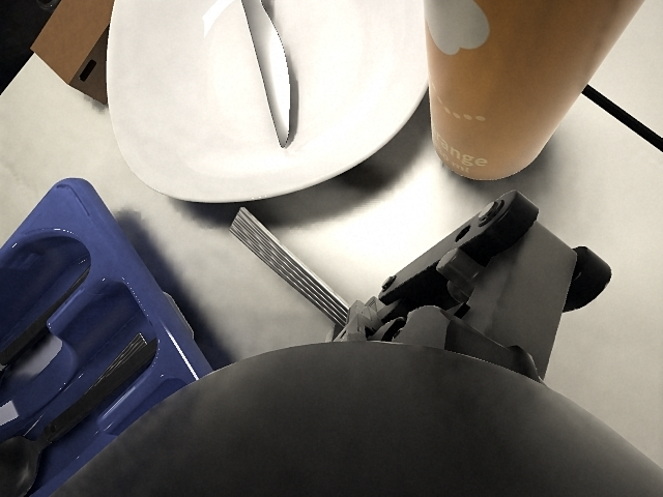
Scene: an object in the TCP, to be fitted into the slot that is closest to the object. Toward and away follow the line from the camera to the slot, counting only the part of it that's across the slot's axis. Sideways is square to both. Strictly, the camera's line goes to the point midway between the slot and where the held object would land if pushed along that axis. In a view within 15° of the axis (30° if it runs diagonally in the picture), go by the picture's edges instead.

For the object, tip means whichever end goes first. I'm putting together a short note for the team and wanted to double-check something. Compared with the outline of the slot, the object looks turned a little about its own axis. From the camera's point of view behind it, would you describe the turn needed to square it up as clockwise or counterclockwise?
Clockwise
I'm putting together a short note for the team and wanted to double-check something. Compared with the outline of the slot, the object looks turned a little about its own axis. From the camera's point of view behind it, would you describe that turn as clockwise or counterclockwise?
Counterclockwise
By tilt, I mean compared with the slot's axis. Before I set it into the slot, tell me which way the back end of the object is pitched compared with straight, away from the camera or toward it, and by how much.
Toward the camera by 3°
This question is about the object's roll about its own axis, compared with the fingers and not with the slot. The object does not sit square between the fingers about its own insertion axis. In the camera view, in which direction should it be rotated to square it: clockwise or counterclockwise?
Clockwise
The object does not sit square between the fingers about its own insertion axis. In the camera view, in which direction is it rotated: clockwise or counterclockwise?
Counterclockwise
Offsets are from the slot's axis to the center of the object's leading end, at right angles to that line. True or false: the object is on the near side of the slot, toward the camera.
True
